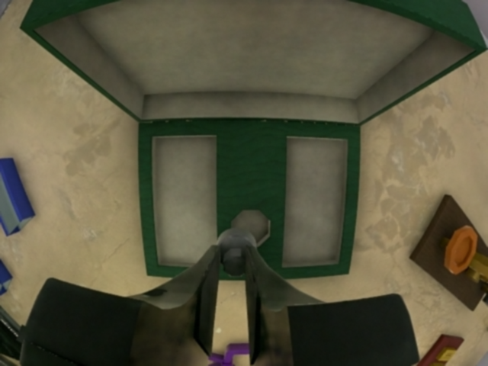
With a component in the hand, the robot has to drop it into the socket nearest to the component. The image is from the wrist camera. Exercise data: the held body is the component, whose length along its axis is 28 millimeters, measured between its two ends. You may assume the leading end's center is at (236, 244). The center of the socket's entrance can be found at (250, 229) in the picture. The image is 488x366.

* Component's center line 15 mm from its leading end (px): (236, 256)
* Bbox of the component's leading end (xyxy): [217, 227, 256, 261]
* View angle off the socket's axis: 17°
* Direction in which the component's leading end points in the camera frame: [-0.01, -0.23, 0.97]
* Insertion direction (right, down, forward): [-0.02, -0.11, 0.99]
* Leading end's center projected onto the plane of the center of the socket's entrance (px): (236, 234)
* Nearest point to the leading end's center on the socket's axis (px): (252, 238)
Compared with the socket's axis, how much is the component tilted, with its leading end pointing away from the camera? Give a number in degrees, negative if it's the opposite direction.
-7
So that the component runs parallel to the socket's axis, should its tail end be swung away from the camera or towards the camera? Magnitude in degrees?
Towards, 7°
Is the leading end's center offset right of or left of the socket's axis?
Left
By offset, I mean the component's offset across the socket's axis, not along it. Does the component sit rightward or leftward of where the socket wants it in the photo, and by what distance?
Leftward, 10.9 mm
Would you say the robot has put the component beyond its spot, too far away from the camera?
Yes
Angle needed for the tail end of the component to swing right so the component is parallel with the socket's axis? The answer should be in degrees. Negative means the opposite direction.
1
